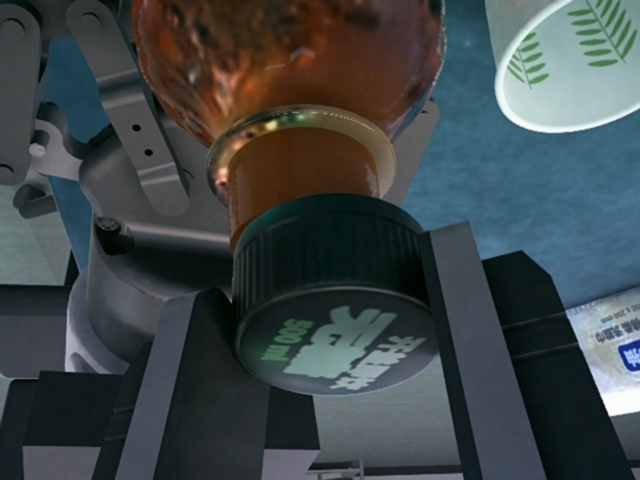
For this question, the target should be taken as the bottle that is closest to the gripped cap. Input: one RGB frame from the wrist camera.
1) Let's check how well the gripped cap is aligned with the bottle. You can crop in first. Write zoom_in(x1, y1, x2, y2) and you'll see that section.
zoom_in(150, 100, 470, 420)
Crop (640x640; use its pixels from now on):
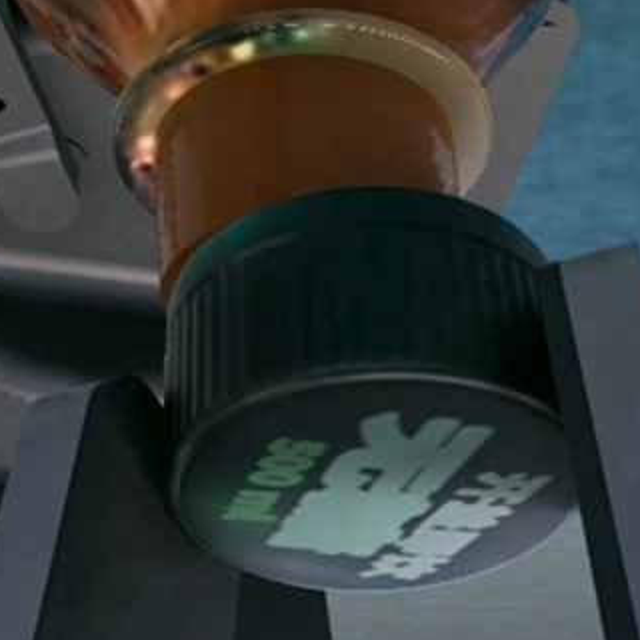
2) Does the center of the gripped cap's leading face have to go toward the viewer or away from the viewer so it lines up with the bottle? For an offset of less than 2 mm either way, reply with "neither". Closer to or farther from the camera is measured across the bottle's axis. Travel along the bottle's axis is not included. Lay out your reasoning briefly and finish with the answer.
Leading end at (364, 323), bottle at (316, 295)
Gap along the axis ≈ 3.0 mm
Pushed straight on, it lands at (362, 289)
Its miss has a component of 3.2 px toward the viewer
Scale that way ≈ 6.3 px/mm
Offset = 3.2 / 6.3 = 0.5 mm
So: neither
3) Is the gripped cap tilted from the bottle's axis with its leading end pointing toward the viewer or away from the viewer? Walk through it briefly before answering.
Leading end at (364, 323)
10 mm back along its center line: (371, 429)
If it were straight, that would be at (373, 440)
The difference has a component of 9.6 px toward the viewer
At about 5.43 px/mm, that's 9.6 / 5.43 = 1.8 mm
Its tail end leans asin(1.8 / 10) = 10° that way, so its leading end points away from the viewer
So: Away
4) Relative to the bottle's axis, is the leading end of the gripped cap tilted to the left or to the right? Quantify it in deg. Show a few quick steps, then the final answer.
Leading end at (364, 323)
10 mm back along its center line: (371, 429)
If it were straight, that would be at (373, 440)
The difference has a component of 2.5 px to the left
At about 13.56 px/mm, that's 2.5 / 13.56 = 0.2 mm
Its tail end leans asin(0.2 / 10) = 1° that way, so its leading end points to the right
So: Right, 1°
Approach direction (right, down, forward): [-0.05, -0.85, 0.52]
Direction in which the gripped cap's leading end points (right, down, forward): [-0.03, -0.75, 0.66]
